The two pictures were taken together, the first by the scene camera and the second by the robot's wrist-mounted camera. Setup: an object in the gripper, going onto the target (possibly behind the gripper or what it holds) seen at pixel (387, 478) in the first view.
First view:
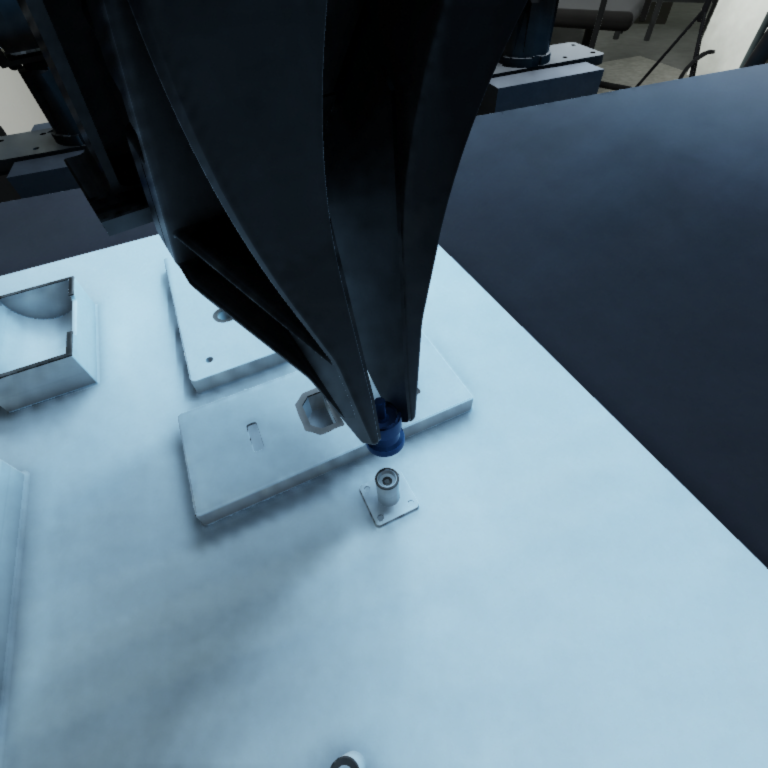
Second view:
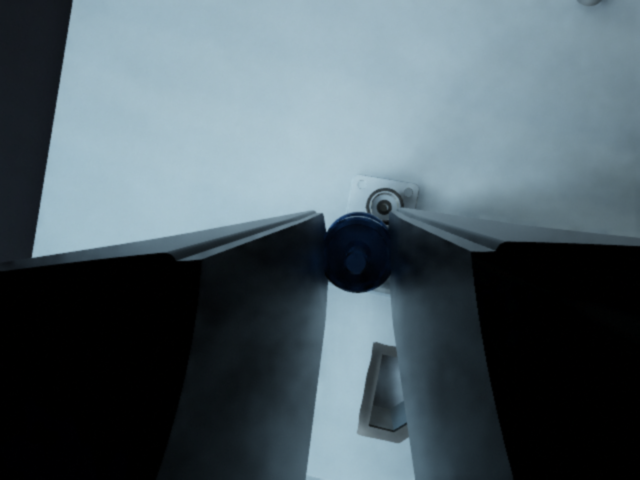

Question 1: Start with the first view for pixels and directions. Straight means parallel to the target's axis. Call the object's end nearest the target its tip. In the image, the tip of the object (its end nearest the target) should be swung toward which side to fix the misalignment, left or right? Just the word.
left
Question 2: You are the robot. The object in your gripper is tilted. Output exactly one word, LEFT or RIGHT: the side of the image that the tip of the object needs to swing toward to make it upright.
LEFT
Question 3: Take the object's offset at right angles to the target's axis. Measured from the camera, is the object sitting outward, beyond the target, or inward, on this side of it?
Outward
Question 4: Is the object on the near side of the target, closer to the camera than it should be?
No
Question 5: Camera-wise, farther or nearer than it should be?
Farther
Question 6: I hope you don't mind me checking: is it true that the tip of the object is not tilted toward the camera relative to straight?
No
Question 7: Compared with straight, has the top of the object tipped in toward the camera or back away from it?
It has tipped 5.1 degrees back away from the camera.
